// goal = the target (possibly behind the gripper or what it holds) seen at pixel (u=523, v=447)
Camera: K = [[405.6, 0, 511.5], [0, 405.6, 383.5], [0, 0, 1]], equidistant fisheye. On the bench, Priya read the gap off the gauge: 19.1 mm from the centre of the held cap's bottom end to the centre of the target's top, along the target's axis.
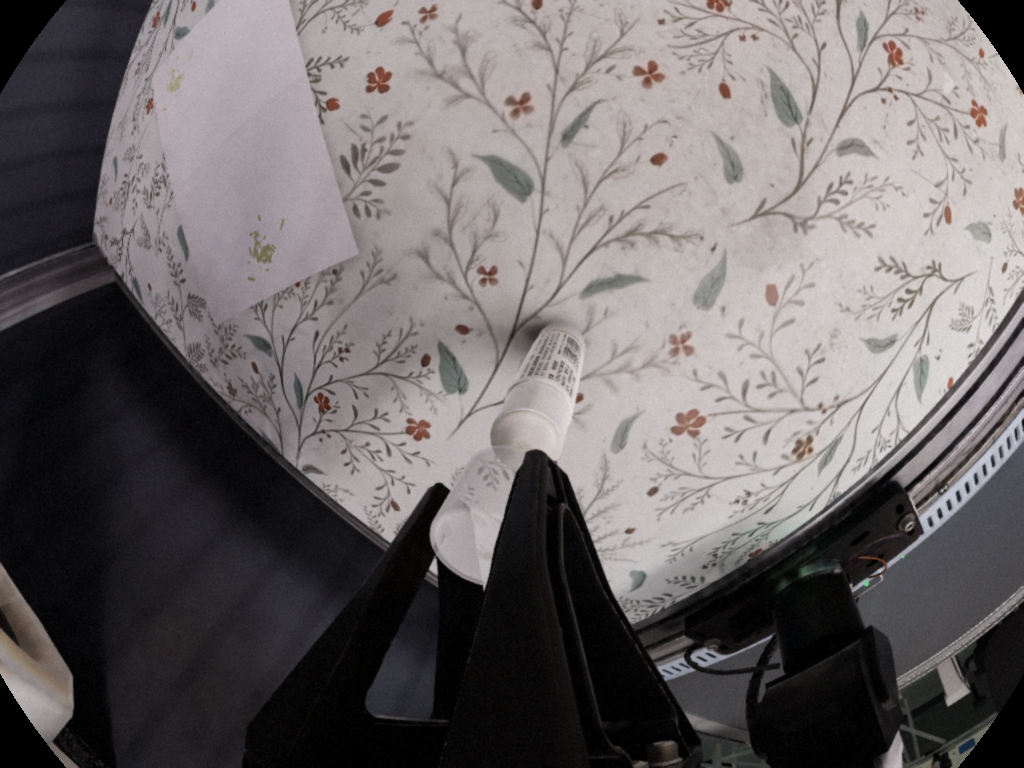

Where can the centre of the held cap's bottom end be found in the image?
x=509, y=486

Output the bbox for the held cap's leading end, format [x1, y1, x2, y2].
[463, 445, 557, 523]

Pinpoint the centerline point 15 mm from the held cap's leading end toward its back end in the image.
x=493, y=522

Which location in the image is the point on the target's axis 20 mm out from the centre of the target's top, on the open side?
x=507, y=489

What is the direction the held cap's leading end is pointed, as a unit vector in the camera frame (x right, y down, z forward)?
[0.24, -0.37, 0.90]

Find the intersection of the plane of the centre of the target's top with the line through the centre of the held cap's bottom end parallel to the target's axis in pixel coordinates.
x=524, y=447

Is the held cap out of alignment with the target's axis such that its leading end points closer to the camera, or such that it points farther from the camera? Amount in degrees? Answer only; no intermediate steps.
3° farther

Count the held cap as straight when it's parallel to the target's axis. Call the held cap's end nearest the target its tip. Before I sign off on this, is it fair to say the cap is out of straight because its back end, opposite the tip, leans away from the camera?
No

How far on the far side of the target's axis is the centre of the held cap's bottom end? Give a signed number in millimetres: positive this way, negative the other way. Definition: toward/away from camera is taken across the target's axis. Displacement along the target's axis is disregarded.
0
